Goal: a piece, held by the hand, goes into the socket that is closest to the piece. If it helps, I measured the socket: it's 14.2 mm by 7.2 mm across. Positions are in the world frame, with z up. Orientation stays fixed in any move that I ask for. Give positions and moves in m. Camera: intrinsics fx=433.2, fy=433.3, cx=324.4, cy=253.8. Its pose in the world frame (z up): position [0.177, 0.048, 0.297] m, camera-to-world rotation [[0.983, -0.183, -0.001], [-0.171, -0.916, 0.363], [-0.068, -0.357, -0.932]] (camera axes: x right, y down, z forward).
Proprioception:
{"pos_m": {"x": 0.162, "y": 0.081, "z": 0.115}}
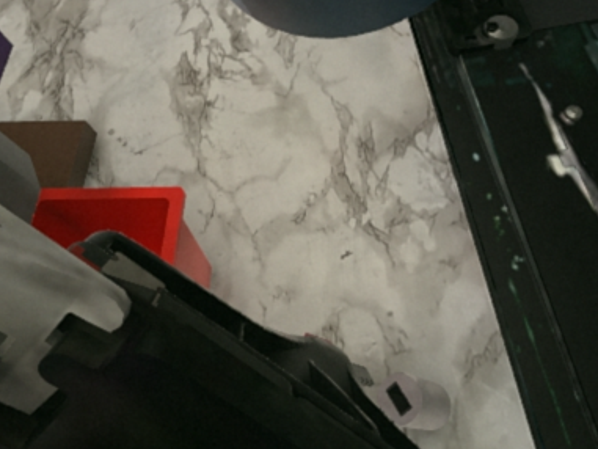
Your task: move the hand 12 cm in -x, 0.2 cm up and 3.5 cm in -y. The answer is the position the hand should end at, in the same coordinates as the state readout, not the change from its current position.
{"x": 0.042, "y": 0.046, "z": 0.117}
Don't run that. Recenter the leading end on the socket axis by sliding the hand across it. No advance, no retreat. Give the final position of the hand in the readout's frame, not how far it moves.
{"x": 0.158, "y": 0.075, "z": 0.113}
